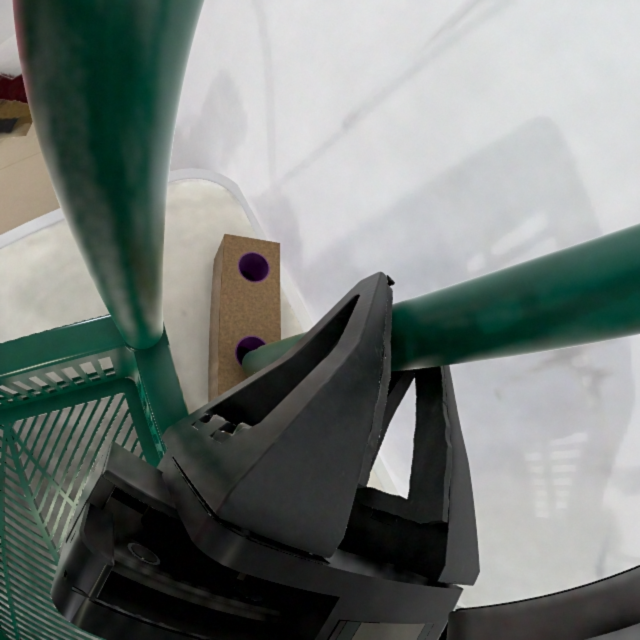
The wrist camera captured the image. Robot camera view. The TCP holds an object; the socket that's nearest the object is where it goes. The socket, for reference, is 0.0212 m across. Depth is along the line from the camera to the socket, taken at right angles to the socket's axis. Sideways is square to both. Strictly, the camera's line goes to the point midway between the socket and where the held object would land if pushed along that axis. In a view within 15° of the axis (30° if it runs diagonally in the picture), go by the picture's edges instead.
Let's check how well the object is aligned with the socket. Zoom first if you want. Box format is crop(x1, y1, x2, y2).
crop(200, 320, 300, 420)
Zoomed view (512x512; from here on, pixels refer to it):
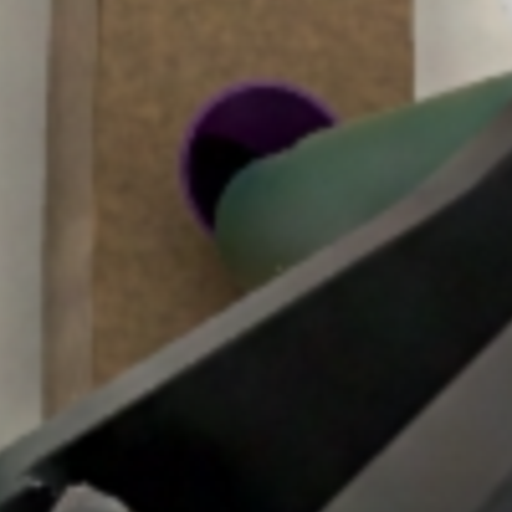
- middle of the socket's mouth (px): [270, 170]
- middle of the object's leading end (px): [285, 230]
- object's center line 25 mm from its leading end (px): [367, 215]
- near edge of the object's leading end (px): [223, 267]
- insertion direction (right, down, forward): [-0.45, 0.27, 0.85]
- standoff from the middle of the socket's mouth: 3.4 mm
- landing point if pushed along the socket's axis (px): [278, 234]
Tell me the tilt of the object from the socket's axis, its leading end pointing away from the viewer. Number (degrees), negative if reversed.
-2
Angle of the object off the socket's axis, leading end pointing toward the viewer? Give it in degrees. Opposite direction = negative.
2
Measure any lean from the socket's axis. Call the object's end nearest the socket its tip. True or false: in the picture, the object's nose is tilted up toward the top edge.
True
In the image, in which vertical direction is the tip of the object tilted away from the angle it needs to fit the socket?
Up
